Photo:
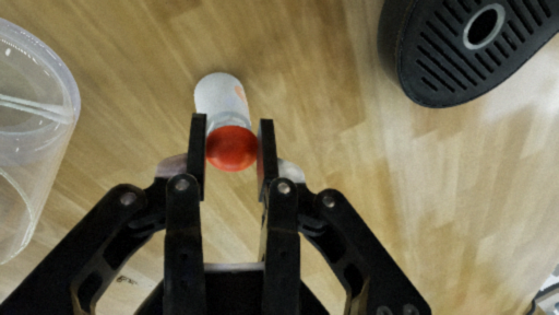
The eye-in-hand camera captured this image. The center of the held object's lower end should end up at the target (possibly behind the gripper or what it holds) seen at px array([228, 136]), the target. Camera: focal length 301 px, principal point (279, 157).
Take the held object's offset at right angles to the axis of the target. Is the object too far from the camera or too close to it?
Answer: Too close to the camera, by 1.6 mm.
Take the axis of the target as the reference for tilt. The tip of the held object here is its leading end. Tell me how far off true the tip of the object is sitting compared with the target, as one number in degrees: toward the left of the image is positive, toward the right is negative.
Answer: -7°
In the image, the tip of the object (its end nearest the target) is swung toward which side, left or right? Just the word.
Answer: right
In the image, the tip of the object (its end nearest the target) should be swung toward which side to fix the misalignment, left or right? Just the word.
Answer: left
